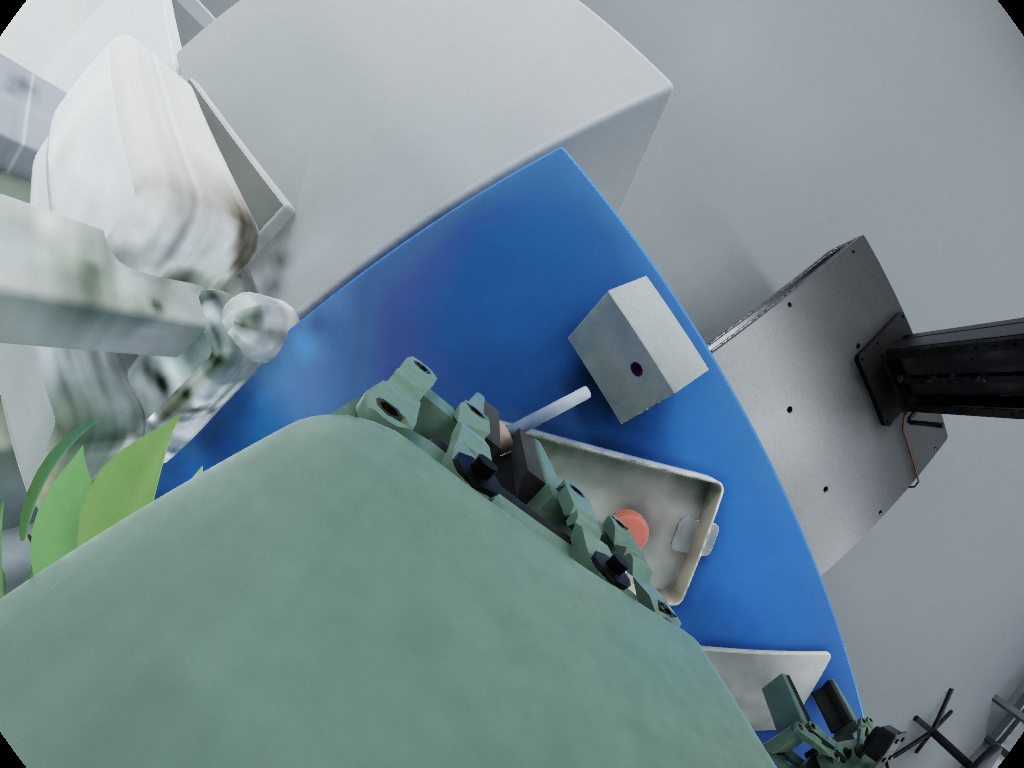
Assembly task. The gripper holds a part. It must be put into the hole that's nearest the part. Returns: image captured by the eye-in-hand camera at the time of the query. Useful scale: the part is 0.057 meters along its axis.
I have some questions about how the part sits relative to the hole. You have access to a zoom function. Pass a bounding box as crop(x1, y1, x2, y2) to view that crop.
crop(520, 320, 670, 470)
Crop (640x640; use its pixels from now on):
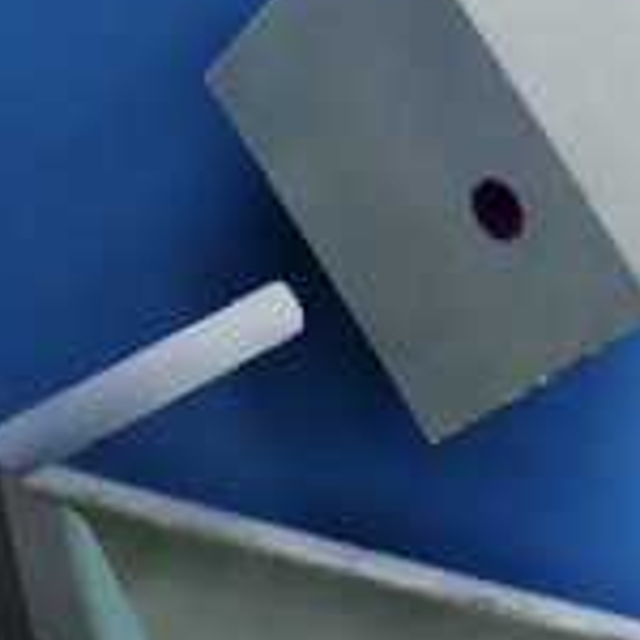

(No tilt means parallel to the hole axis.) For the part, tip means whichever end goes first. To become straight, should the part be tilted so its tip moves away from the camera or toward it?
It should be tilted so its tip moves away from the camera.

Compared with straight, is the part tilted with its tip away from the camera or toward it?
It's tilted with its tip toward the camera.

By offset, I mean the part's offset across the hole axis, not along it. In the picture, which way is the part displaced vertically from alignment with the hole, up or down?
Up

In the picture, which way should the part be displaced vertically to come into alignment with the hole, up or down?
Down

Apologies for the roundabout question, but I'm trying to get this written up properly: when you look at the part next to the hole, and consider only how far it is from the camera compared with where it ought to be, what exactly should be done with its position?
Move it farther from the camera
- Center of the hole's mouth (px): (497,210)
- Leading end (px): (292,304)
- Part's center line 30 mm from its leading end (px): (44,434)
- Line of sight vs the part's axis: 71 deg
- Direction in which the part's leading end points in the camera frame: [0.88, -0.44, 0.18]
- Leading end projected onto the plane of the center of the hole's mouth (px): (508,182)
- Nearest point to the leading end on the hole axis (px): (283,332)
